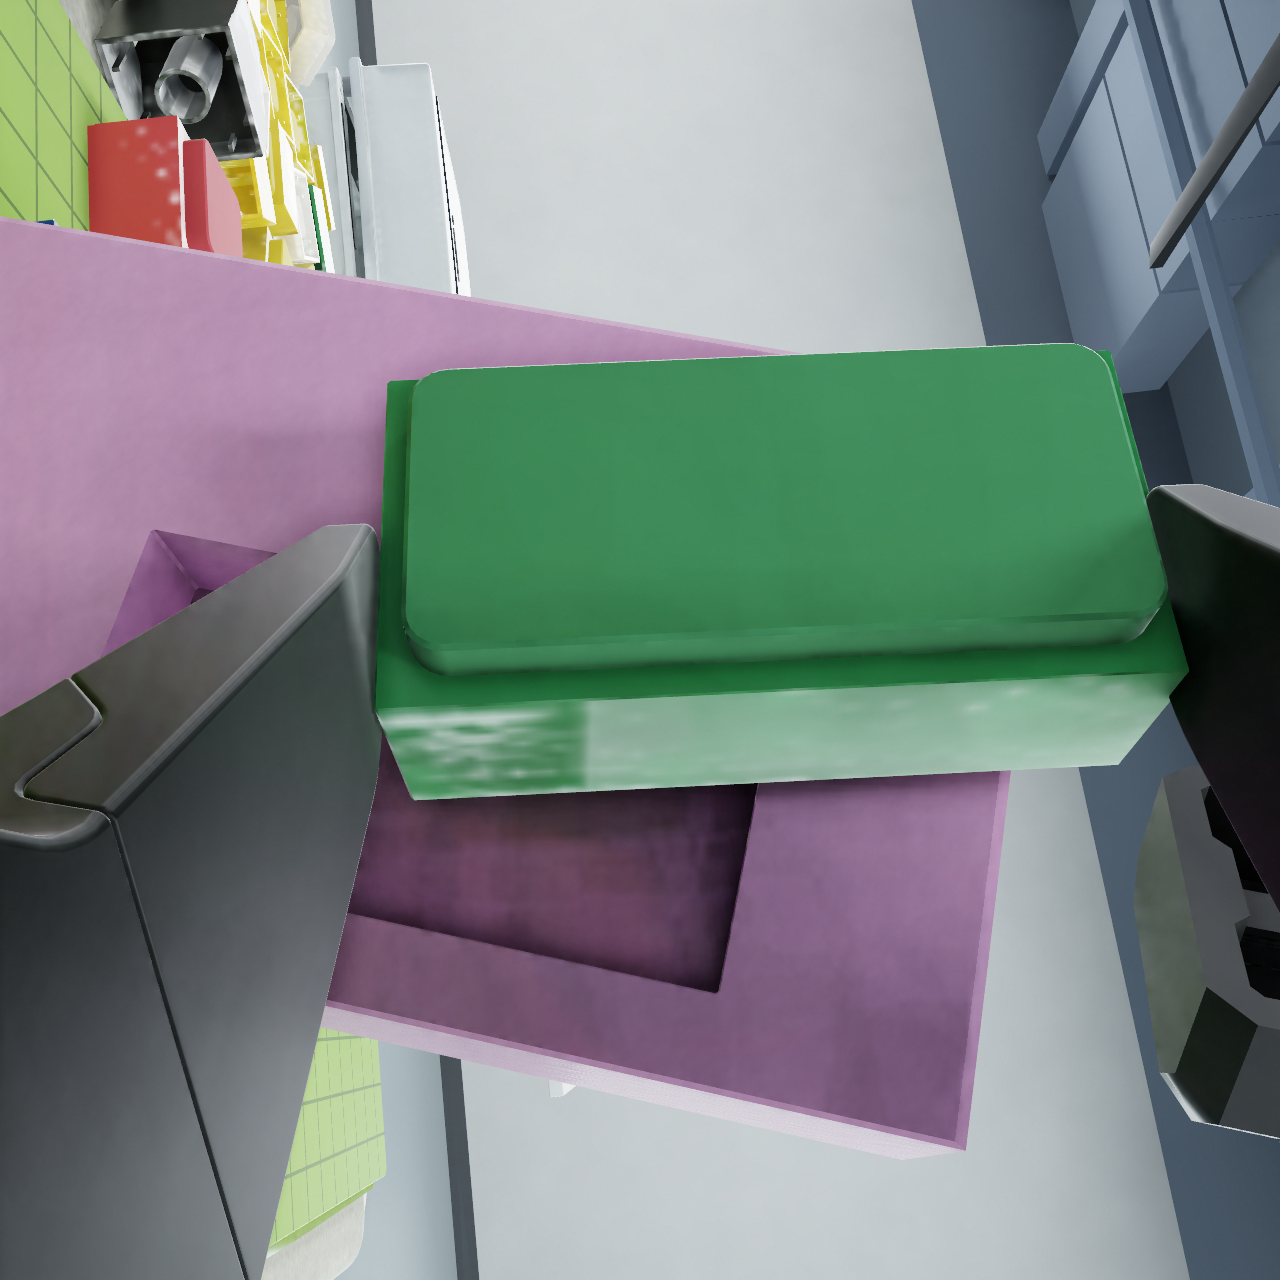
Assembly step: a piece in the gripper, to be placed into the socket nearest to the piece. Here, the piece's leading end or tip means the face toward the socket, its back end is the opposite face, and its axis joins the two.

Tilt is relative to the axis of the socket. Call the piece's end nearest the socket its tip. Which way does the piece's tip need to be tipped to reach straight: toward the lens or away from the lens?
Away from the lens, by 5°.
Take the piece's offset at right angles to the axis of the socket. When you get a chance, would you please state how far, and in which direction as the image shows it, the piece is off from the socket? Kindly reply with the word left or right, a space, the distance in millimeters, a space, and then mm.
right 33.4 mm
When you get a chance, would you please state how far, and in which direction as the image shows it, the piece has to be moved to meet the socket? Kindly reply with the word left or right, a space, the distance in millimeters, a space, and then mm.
left 33.4 mm
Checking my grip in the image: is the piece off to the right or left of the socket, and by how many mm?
Right, 33.4 mm
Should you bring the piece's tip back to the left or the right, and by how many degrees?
The right, 2°
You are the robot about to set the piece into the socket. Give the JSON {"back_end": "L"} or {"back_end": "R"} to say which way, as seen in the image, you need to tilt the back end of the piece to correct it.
{"back_end": "L"}
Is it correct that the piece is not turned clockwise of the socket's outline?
Yes
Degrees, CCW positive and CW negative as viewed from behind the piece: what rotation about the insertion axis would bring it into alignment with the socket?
-15°
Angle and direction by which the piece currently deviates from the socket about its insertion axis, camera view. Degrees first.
15° counterclockwise
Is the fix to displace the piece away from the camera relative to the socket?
No
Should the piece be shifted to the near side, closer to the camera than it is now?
Yes
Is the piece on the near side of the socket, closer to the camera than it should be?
No
